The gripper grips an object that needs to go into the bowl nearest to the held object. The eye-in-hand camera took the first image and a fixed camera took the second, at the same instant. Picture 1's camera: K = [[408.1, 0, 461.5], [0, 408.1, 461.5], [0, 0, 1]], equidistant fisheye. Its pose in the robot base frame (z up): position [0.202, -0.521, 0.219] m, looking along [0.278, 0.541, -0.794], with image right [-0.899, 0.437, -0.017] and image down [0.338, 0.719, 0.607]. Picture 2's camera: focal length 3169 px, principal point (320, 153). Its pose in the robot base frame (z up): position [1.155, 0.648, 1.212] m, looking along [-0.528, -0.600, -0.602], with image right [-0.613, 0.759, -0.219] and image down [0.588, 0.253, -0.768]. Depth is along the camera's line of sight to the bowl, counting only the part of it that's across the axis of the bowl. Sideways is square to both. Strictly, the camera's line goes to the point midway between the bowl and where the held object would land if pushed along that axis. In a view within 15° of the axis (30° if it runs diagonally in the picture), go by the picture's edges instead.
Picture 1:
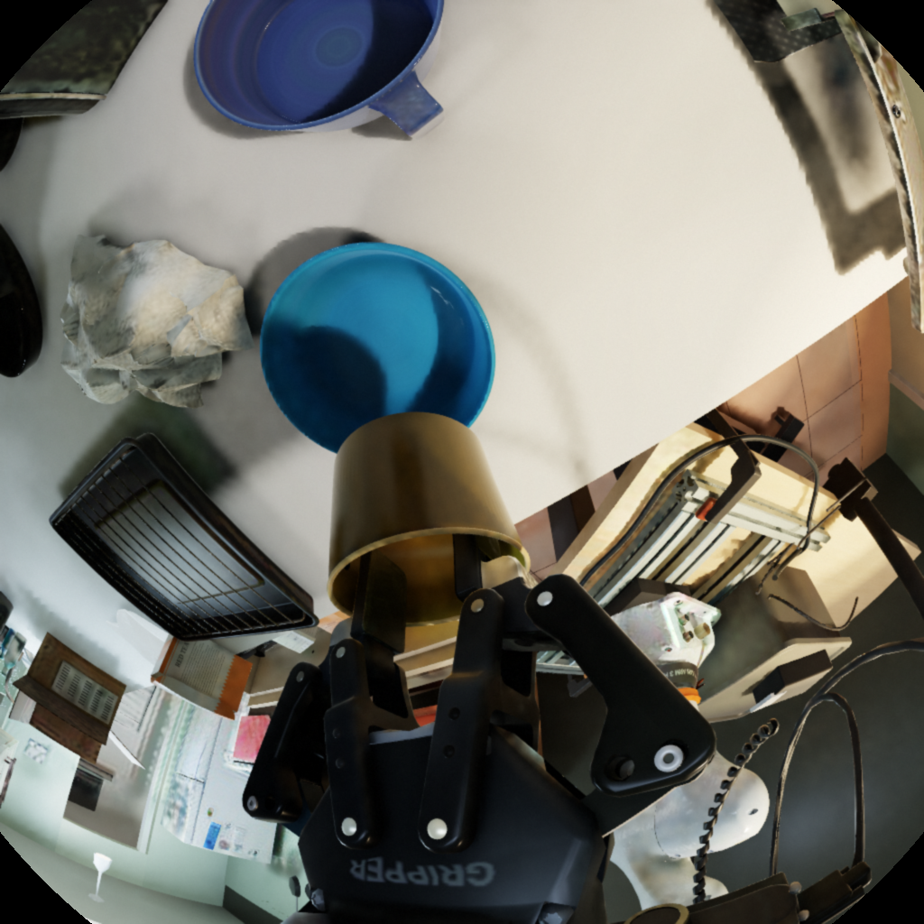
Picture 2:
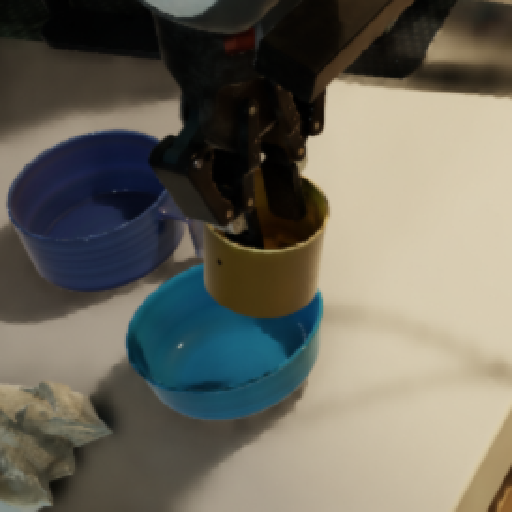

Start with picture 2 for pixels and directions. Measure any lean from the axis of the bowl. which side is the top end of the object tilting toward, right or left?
right

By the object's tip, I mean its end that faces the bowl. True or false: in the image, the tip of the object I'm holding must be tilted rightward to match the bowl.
True

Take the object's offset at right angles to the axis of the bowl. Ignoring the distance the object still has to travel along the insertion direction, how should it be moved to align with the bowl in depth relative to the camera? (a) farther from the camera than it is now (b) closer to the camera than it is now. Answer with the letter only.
a

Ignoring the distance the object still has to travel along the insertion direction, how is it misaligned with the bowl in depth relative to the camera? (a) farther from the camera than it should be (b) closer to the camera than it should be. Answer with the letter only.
b

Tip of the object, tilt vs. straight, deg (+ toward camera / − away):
-7°

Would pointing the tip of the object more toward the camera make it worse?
No

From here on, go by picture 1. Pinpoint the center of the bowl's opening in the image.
(371, 366)

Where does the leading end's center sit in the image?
(410, 470)

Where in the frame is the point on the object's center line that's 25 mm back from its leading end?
(417, 517)

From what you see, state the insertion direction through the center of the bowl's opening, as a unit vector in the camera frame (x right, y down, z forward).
[0.02, -0.61, 0.79]

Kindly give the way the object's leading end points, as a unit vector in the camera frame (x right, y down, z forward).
[-0.20, -0.72, 0.67]

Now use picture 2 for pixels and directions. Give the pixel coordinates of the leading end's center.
(261, 279)

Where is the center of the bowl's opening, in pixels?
(223, 322)

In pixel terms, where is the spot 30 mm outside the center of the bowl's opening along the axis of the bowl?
(210, 283)

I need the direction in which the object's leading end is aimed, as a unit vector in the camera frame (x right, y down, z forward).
[-0.04, 0.75, 0.66]

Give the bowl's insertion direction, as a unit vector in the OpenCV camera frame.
[0.22, 0.77, 0.60]

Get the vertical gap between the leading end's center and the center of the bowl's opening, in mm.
41.2

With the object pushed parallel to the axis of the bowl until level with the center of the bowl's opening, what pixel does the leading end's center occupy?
(277, 332)

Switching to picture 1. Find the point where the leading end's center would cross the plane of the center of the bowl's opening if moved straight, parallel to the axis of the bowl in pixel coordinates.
(420, 419)

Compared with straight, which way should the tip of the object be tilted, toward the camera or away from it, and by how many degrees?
Away from the camera, 4°

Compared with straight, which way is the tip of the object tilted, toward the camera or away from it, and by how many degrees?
Toward the camera, 4°
